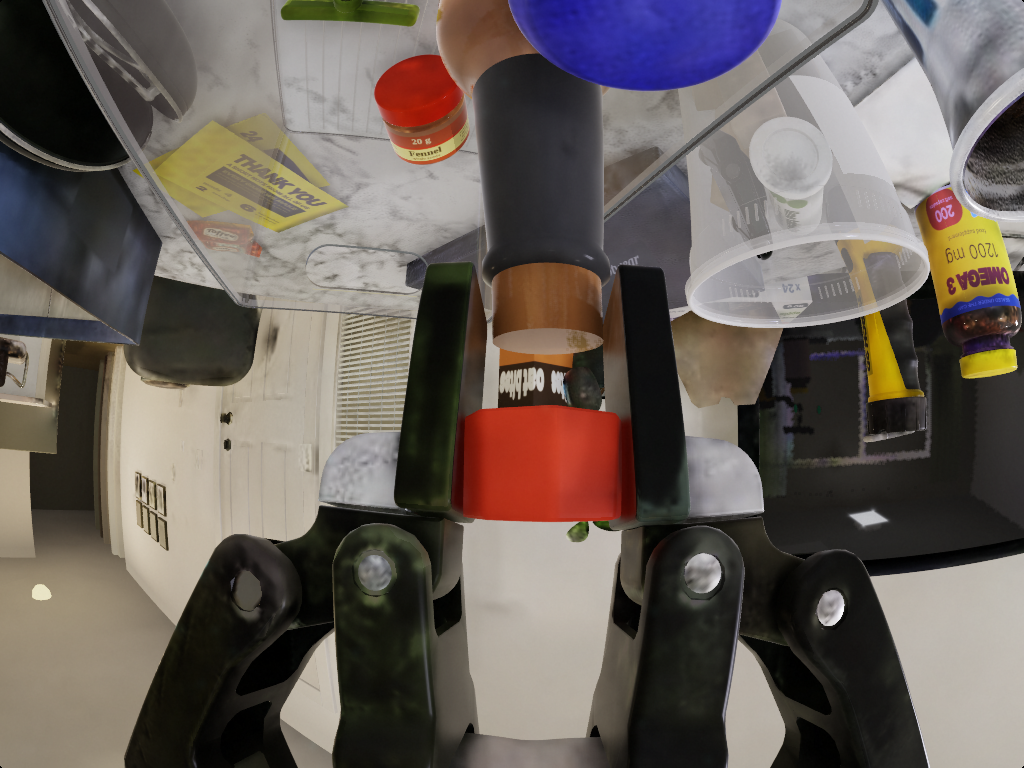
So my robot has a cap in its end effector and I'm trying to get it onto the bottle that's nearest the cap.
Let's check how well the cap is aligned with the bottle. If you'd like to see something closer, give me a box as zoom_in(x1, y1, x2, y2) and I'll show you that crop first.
zoom_in(350, 180, 800, 630)
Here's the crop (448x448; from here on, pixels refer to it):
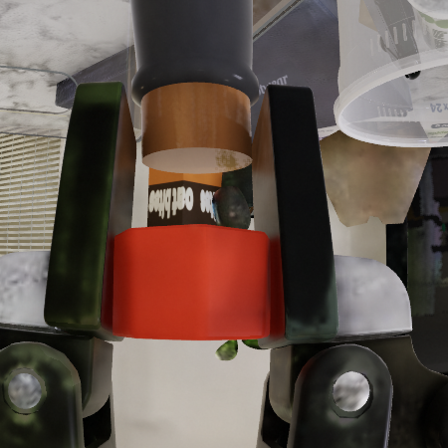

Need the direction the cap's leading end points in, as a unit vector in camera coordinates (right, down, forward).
[0.02, -0.96, 0.27]

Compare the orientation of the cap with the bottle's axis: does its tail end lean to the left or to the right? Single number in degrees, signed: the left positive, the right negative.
0

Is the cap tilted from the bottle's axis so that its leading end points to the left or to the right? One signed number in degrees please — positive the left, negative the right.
0

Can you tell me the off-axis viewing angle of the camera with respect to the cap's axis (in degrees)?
80

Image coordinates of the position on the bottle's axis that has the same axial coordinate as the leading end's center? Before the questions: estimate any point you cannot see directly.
(197, 246)

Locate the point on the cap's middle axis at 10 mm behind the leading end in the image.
(190, 309)

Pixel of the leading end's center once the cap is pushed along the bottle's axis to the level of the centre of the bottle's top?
(191, 142)

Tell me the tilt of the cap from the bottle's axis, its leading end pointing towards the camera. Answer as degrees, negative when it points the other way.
-7

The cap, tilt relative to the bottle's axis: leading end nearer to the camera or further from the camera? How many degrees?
7° further

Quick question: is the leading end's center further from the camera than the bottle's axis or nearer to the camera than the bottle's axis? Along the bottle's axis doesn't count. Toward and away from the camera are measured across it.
Nearer

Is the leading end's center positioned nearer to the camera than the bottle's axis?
Yes

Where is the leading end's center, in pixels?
(191, 242)

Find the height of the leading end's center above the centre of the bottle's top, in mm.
15.2

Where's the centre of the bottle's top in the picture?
(197, 162)
